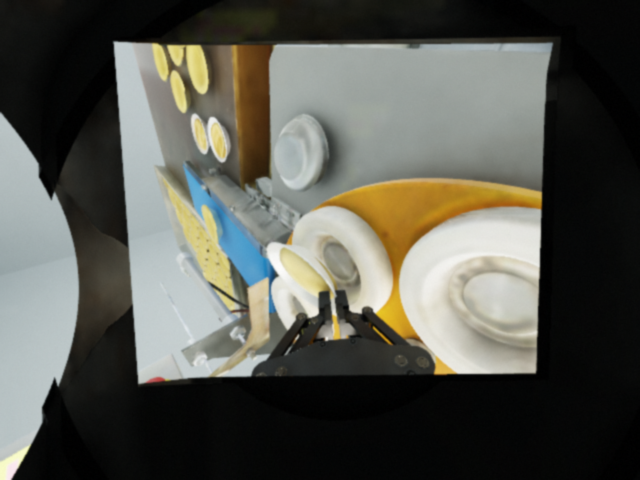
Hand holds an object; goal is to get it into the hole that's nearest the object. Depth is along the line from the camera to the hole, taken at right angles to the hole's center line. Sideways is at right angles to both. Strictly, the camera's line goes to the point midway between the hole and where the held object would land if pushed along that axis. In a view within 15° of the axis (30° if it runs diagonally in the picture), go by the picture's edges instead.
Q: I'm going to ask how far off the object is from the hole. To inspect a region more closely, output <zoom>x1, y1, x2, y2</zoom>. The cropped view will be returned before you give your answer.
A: <zoom>230, 190, 380, 340</zoom>
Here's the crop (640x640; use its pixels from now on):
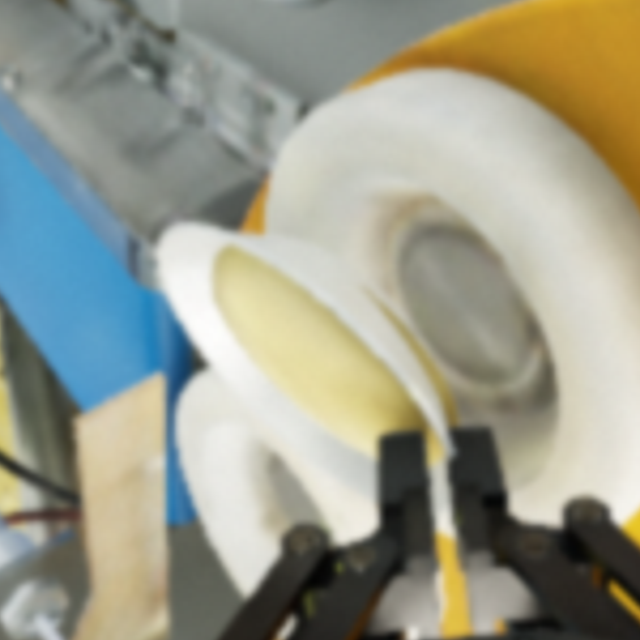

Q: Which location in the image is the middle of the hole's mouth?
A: (420, 341)

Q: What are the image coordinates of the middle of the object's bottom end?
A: (347, 327)

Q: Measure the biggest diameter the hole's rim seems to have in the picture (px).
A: 349 px

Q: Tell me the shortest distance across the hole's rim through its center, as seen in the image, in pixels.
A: 200 px

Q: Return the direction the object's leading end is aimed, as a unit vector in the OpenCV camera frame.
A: [0.61, -0.62, 0.49]

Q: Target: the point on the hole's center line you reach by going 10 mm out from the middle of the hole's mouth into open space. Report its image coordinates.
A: (385, 362)

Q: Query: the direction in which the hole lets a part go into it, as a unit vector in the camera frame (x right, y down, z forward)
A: [0.73, -0.34, 0.60]

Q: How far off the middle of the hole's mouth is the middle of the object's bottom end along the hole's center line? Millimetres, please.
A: 13.6 mm

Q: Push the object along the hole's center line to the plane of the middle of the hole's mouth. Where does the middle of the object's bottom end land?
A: (396, 300)

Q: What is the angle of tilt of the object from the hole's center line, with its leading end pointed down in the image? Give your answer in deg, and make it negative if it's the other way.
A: -17

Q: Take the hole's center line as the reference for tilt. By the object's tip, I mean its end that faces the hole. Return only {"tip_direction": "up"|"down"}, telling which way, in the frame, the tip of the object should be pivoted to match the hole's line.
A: {"tip_direction": "down"}

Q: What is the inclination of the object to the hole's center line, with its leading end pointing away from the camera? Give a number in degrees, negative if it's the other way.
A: -8
